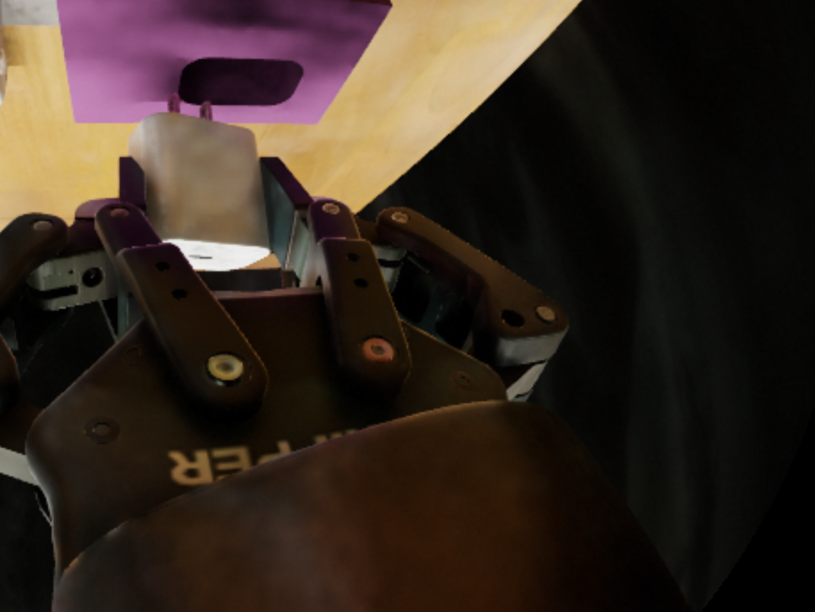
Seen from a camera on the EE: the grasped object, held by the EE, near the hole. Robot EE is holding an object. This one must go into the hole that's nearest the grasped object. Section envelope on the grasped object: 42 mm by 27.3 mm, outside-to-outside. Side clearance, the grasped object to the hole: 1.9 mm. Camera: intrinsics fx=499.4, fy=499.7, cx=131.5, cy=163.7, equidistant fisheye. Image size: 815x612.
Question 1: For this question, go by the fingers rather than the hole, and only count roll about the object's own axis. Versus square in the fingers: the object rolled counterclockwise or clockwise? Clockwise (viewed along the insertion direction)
clockwise
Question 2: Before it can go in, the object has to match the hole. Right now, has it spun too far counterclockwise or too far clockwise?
clockwise
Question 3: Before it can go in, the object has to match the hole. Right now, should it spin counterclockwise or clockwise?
counterclockwise
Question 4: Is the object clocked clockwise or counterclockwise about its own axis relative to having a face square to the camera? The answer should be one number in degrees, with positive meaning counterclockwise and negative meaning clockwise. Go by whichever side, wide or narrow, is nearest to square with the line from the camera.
-30
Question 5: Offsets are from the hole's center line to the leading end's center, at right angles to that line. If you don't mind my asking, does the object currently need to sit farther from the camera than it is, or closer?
farther
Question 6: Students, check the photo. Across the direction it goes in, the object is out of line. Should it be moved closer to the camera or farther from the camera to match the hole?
Farther
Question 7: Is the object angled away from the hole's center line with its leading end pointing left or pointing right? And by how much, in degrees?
0°
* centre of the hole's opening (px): (240, 83)
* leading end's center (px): (189, 99)
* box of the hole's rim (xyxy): [178, 57, 303, 106]
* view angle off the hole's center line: 57°
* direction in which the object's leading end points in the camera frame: [-0.01, -0.89, 0.45]
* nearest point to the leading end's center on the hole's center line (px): (243, 102)
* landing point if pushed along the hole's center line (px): (187, 80)
